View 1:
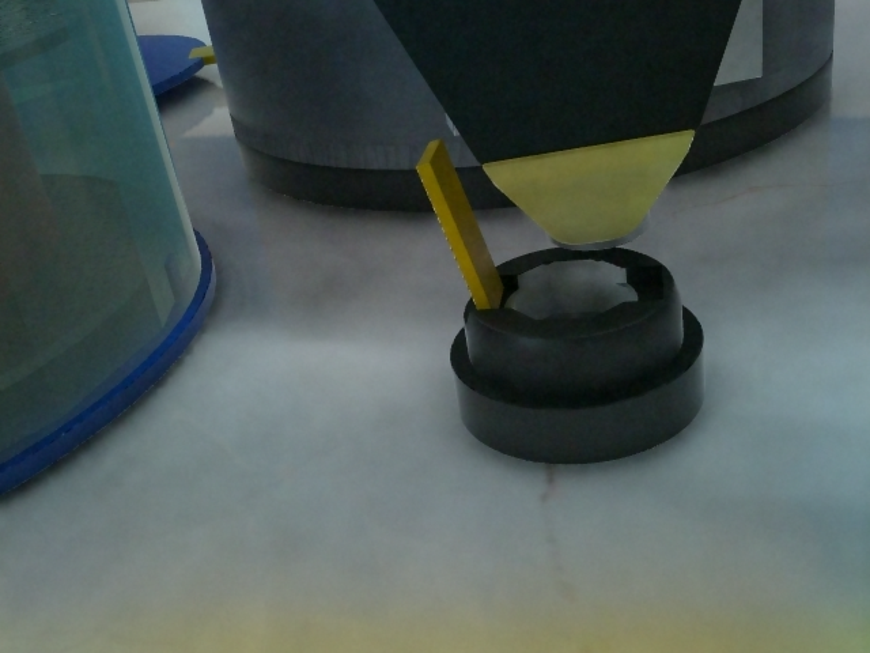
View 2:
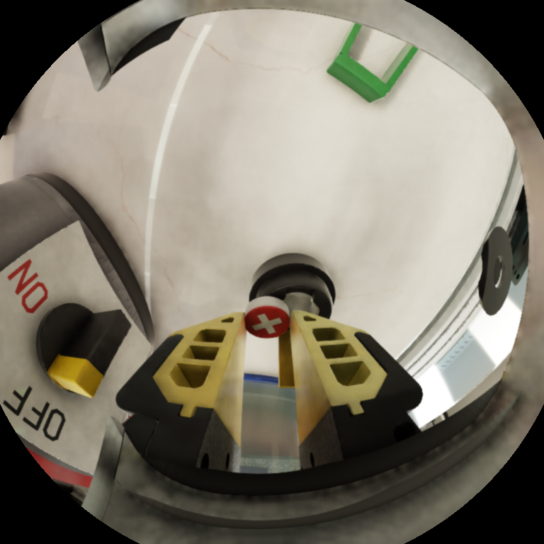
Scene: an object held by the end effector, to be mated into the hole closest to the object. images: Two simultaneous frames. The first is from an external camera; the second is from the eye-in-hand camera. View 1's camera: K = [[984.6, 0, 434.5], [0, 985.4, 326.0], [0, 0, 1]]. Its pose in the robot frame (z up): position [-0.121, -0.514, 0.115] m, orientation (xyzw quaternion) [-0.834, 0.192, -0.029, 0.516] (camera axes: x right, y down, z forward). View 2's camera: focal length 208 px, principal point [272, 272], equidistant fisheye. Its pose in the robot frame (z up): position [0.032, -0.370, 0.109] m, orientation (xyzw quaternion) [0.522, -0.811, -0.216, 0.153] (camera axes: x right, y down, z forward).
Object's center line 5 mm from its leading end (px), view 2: [266, 319]
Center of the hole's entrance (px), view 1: [578, 286]
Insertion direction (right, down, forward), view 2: [-0.02, -0.51, 0.86]
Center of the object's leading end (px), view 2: [266, 312]
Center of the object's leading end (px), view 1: [597, 228]
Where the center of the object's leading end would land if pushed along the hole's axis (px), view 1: [599, 251]
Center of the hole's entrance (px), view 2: [295, 313]
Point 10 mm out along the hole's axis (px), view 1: [573, 241]

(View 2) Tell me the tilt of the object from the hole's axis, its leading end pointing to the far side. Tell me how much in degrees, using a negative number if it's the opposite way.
-2
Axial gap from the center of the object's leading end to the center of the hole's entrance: 5.4 mm

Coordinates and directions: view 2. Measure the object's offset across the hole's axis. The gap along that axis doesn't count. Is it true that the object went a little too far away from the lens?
No

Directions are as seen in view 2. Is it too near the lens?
Yes
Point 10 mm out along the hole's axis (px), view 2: [297, 326]
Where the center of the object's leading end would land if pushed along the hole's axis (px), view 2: [266, 305]

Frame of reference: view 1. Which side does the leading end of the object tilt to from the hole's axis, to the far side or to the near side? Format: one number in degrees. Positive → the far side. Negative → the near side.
1
